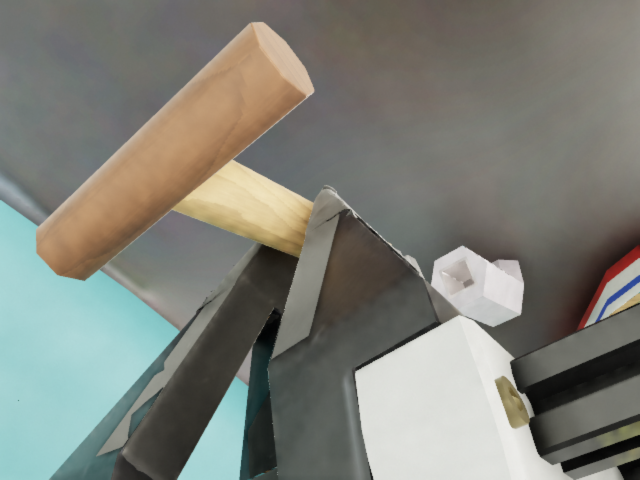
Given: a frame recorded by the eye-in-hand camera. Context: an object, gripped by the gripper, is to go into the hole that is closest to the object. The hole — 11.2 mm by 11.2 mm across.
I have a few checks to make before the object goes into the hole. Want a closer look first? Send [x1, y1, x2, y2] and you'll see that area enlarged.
[370, 230, 500, 360]
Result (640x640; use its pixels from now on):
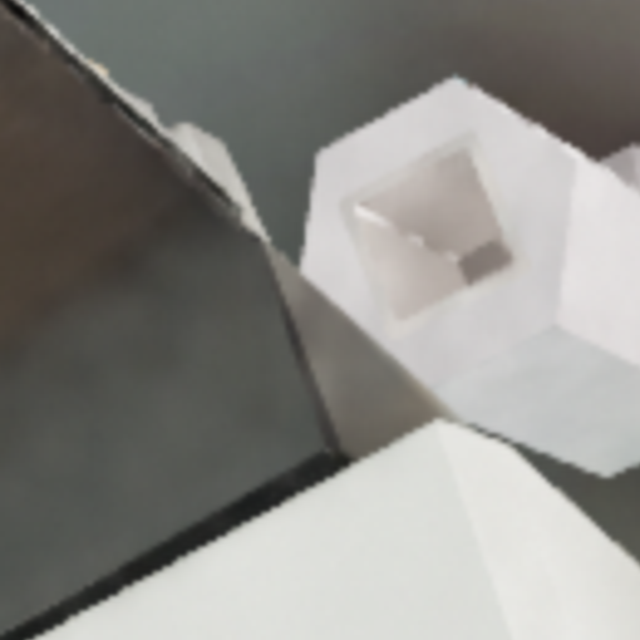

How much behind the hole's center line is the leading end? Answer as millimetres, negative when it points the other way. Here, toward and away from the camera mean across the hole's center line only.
-4.5

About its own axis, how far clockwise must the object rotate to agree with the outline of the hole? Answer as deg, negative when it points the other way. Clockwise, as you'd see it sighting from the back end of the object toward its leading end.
2.9

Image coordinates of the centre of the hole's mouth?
(432, 234)

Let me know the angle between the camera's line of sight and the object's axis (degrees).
28.6°

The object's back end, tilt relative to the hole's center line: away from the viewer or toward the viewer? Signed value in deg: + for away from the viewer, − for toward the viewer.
-5.1

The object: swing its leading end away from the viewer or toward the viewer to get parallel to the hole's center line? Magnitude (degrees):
toward, 5.1°

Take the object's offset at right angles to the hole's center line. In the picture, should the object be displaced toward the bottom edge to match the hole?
No

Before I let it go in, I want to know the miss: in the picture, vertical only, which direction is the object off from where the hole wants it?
Down

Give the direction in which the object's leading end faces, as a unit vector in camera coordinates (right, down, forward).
[0.58, 0.26, 0.77]

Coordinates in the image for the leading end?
(213, 244)

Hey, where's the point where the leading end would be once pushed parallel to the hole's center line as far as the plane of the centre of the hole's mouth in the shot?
(434, 342)

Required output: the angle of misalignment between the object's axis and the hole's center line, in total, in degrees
5.1°
